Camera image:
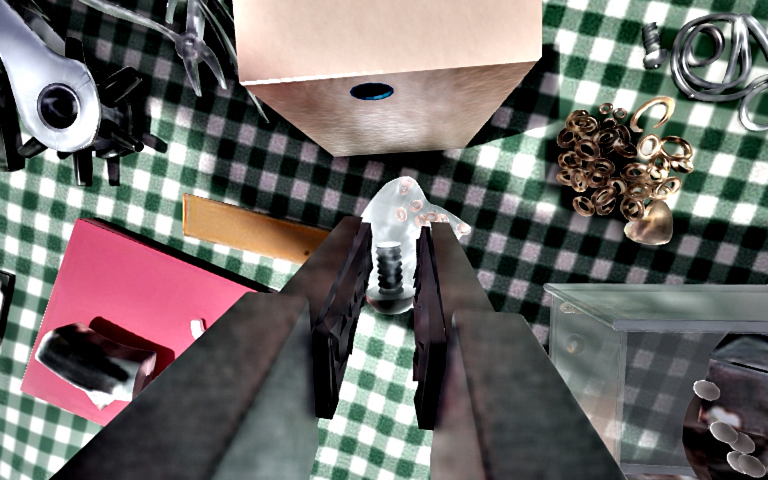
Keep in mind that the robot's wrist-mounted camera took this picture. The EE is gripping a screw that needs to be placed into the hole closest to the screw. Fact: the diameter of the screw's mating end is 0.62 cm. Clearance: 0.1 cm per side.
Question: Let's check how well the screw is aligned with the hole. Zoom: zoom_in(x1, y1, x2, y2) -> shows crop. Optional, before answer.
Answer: zoom_in(190, 0, 570, 380)
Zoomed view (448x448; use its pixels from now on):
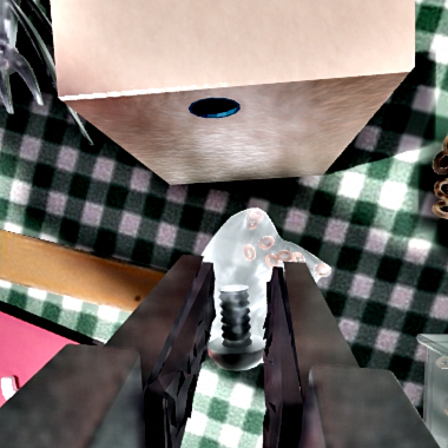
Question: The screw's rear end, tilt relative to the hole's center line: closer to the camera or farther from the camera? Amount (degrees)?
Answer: 6° farther
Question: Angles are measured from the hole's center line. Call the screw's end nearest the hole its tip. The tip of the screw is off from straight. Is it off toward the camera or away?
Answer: toward
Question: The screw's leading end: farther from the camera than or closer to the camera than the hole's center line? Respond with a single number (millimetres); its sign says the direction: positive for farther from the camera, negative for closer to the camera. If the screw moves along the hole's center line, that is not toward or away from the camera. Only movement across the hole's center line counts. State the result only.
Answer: 4
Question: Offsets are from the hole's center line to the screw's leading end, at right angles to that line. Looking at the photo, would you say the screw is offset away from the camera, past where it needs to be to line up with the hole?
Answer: Yes
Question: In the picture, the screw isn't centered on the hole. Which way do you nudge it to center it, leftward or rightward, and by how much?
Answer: Leftward, 2 mm
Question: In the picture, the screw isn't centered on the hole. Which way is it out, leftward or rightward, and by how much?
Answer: Rightward, 2 mm
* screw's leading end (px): (233, 288)
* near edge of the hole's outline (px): (213, 98)
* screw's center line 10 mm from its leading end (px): (236, 336)
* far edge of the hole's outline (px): (215, 117)
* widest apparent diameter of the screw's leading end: 31 px
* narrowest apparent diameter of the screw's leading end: 7 px
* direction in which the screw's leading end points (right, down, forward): [-0.07, -0.98, -0.19]
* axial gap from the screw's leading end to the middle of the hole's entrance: 33 mm
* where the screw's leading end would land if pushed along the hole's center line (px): (225, 115)
